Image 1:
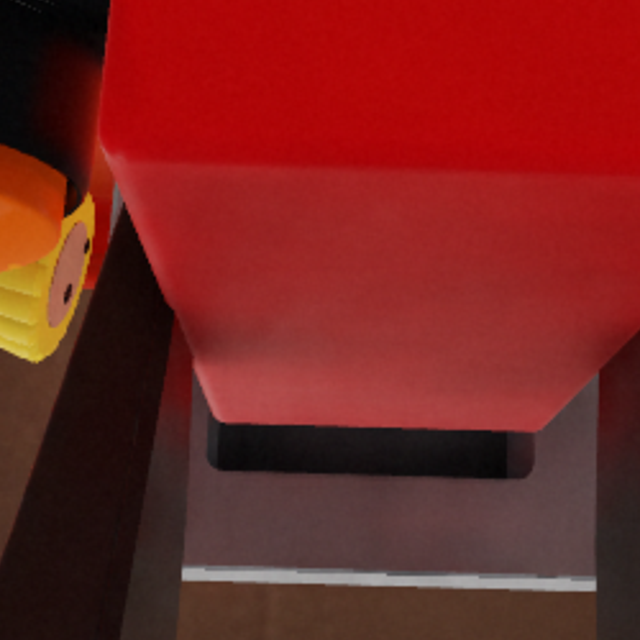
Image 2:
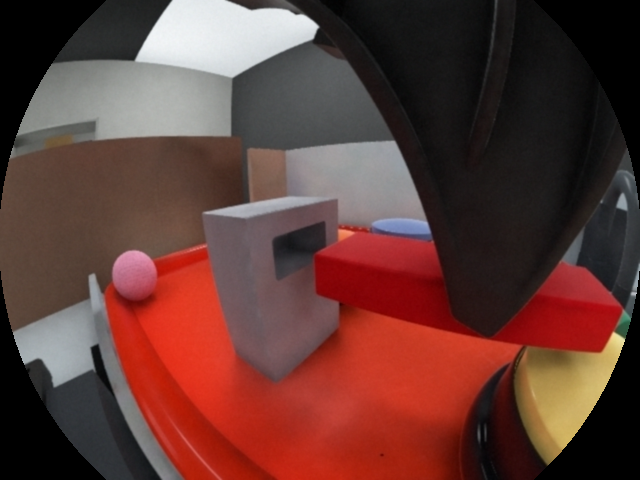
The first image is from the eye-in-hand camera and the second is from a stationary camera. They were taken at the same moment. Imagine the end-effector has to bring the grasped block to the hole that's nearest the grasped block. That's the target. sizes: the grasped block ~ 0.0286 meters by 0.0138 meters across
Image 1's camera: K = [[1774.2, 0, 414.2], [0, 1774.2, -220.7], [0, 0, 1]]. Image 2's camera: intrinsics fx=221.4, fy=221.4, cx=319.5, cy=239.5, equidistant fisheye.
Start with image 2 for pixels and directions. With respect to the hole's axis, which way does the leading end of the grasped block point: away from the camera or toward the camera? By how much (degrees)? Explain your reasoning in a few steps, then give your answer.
If it were straight, the grasped block would be seen about 61° from end-on
It's seen about 62° from end-on
Its tail end leans 62 - 61 = 1° away from the camera, so its leading end points toward the camera
So: Toward, 1 degree
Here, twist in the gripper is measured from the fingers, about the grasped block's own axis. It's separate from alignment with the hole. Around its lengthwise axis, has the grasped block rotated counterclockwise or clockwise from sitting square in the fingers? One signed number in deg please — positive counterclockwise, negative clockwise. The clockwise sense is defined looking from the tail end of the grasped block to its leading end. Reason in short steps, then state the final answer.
Across its leading end, its midline runs from [337, 240] to [337, 277]
Square in the fingers, that would run from [337, 240] to [337, 277]
So it's rolled about 0°
So: 0
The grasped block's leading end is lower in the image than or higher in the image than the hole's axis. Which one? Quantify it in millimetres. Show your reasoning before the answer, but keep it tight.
Leading end at [337, 259], hole at [303, 248]
Gap along the axis ≈ 15.1 mm
Pushed straight in, it lands at [303, 252]
Its miss has a component of 3.9 px down in the image
Scale that way ≈ 2.66 px/mm
Offset = 3.9 / 2.66 = 1.5 mm
So: Lower, 1.5 mm
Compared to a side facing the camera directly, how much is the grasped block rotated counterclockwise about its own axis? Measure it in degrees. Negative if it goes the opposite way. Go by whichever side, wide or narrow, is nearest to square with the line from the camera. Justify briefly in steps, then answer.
Across its leading end, its midline runs from [337, 240] to [337, 277]
Square to the camera, that would run from [342, 239] to [333, 279]
So it's rolled about 25° counterclockwise
So: 25
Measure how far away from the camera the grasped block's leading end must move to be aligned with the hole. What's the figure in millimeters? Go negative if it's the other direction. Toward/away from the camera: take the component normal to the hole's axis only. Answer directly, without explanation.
-0.5
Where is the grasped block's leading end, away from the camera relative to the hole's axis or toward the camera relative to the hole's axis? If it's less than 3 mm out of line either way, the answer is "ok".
ok
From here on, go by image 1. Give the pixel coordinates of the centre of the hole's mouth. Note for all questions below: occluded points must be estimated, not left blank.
[373, 386]
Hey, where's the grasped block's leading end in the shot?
[381, 344]
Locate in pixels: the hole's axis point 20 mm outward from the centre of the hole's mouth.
[382, 354]
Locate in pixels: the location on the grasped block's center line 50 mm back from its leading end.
[409, 215]
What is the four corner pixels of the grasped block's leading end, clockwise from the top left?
[222, 257], [545, 268], [547, 433], [210, 424]
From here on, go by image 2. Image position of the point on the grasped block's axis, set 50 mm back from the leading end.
[491, 289]
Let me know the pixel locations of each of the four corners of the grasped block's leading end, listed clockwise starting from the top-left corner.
[311, 253], [356, 230], [356, 264], [313, 295]
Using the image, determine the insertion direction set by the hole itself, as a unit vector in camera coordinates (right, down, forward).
[-0.81, -0.14, 0.57]
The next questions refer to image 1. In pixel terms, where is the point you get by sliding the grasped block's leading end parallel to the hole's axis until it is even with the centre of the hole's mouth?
[374, 369]
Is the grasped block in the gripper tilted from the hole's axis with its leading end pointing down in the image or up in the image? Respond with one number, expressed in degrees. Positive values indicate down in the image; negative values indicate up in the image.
0
